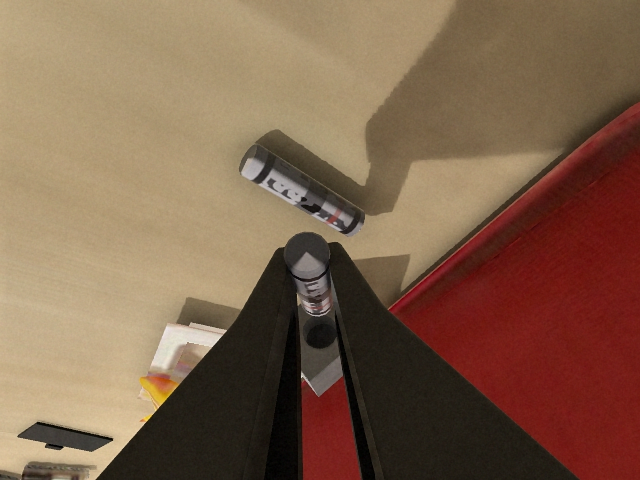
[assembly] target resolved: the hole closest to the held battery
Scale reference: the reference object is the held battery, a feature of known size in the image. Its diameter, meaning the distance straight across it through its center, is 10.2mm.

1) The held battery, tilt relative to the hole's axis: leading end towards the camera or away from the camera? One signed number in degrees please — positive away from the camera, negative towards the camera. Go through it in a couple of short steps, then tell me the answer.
Leading end at (317, 301)
30 mm back along its center line: (310, 271)
If it were straight, that would be at (305, 259)
The difference has a component of 13.1 px towards the camera
At about 3.53 px/mm, that's 13.1 / 3.53 = 3.7 mm
Its back end leans asin(3.7 / 30) = 7° that way, so its leading end points away from the camera
So: +7
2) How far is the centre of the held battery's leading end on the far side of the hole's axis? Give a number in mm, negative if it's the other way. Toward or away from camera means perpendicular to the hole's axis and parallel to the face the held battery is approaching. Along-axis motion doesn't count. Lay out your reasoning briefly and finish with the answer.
Leading end at (317, 301), hole at (319, 331)
Gap along the axis ≈ 22.1 mm
Pushed straight in, it lands at (323, 323)
Its miss has a component of 6.4 px away from the camera
Scale that way ≈ 2.69 px/mm
Offset = 6.4 / 2.69 = 2.4 mm
So: +2.4
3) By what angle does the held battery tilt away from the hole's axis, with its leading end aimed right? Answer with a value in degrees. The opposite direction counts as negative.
-1
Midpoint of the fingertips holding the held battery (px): (310, 262)
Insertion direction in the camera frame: [0.10, 0.48, 0.87]
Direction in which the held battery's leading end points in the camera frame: [0.05, 0.38, 0.92]
